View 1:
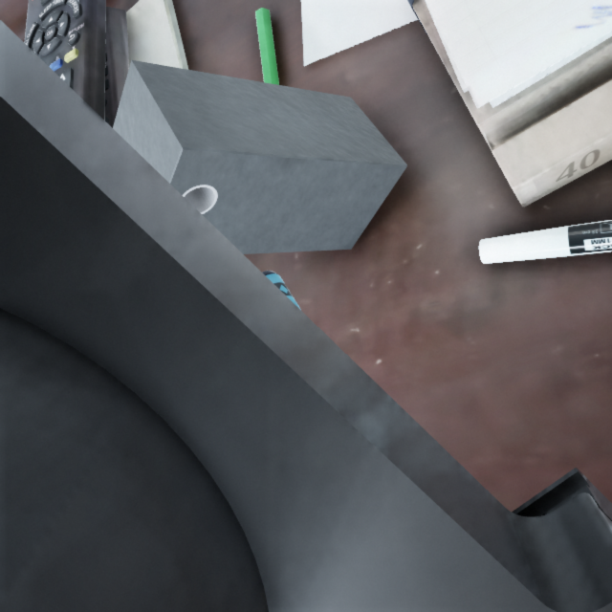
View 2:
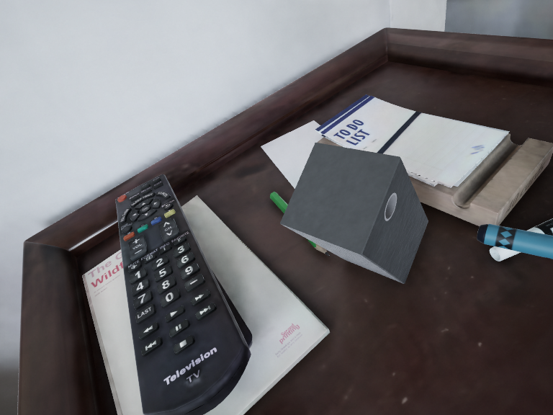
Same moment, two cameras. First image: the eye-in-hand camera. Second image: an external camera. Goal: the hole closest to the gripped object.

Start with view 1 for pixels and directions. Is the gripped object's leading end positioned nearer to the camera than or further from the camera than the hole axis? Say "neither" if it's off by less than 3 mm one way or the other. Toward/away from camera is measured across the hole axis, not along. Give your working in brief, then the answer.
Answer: View 1: leading end at (263, 276), hole at (198, 201)
View 2: leading end at (477, 232), hole at (390, 207)
Let g be the gap along the axis, d the offset away from view 1's camera, and s the offset to the right in view 1
s ≈ 5.7 mm
In view 1 it looks 27.0 mm out along the axis: 0.75 g + 0.66 d - 0.01 s = 27.0
In view 2 it looks 0.7 mm across the axis (down is positive): 0.89 d - 0.45 s = 0.7
Solving: g = 32.8 mm, d = 3.7 mm
Final answer: Further
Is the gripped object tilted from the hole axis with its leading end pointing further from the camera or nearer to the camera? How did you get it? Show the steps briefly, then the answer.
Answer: If it were straight, the gripped object would be seen about 58° from end-on
It's seen about 54° from end-on
Its rear end leans 58 - 54 = 4° nearer to the camera, so its leading end points further from the camera
Final answer: Further
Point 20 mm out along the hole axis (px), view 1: (224, 248)
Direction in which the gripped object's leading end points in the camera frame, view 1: [-0.46, -0.71, 0.53]
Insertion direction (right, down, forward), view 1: [-0.46, -0.76, 0.46]
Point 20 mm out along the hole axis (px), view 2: (440, 220)
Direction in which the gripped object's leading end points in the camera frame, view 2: [-0.76, -0.19, 0.62]
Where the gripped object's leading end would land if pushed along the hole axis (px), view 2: (394, 209)
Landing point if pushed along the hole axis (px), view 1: (218, 198)
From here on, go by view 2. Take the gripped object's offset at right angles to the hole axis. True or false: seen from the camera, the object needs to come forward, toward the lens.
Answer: True
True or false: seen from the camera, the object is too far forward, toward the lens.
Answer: False
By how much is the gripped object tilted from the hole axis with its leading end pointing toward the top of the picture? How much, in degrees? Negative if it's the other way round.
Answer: -4
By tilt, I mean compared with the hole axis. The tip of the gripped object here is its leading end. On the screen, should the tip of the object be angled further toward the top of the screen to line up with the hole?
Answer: Yes
